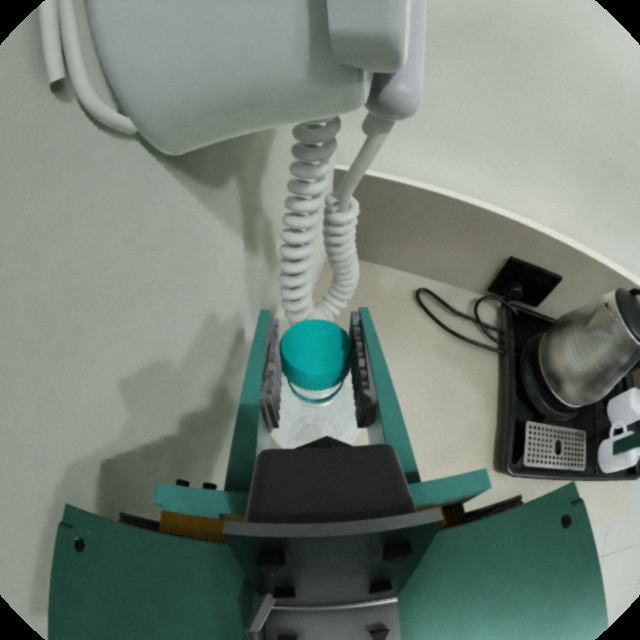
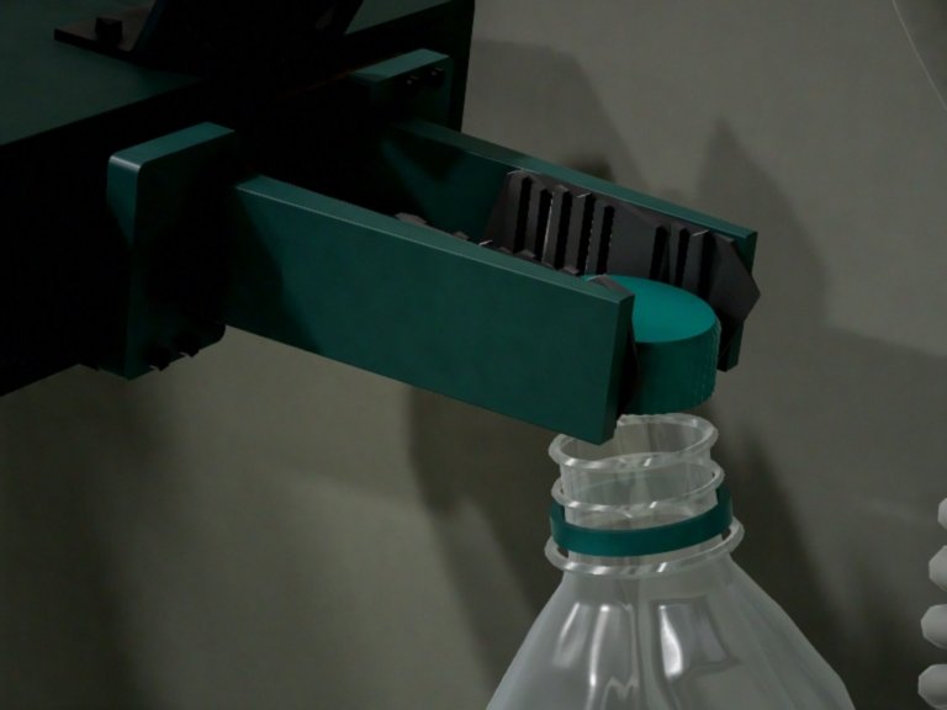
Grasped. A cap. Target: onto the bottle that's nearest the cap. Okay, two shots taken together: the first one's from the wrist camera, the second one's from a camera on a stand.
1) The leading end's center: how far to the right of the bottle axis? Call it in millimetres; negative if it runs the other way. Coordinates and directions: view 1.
-0.1

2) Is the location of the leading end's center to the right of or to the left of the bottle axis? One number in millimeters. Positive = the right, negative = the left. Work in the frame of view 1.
-0.1

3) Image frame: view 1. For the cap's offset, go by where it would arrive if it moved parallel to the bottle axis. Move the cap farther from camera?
Yes

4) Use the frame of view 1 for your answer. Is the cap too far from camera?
No

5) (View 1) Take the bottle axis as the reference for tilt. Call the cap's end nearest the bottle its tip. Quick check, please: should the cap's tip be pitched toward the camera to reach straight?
No
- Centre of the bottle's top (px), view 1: (316, 366)
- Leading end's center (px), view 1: (315, 361)
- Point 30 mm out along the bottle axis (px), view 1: (317, 336)
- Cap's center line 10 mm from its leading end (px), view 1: (315, 346)
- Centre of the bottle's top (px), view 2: (632, 436)
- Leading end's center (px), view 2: (617, 375)
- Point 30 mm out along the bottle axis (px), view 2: (612, 259)
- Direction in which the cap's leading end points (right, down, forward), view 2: [-0.09, 0.92, 0.38]
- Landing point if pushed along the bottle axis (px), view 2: (623, 435)
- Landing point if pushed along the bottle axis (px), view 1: (315, 369)

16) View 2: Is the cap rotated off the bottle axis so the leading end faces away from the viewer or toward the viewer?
Away
